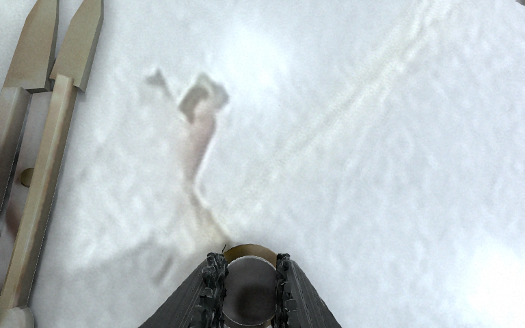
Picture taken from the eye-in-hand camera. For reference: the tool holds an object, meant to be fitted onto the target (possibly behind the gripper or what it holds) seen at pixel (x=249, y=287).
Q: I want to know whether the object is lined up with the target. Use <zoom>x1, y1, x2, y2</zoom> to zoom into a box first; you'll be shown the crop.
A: <zoom>150, 158, 320, 328</zoom>
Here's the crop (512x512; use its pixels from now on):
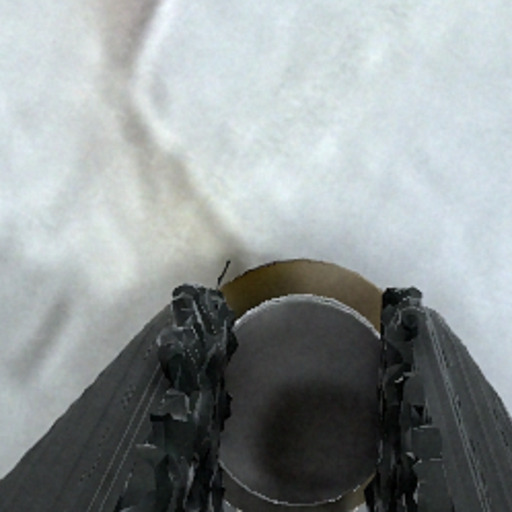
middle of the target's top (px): (299, 389)
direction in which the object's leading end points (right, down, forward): [-0.01, 0.12, 0.99]
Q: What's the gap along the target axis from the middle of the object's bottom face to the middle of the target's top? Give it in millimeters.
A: Can't tell exactly when looking along the axis: probably 0 to 11 mm. A look from the side would help.
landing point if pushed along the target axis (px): (301, 387)
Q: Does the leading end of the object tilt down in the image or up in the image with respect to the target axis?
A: up
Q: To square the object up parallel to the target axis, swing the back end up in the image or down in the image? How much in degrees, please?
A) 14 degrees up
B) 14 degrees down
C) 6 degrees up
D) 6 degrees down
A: C
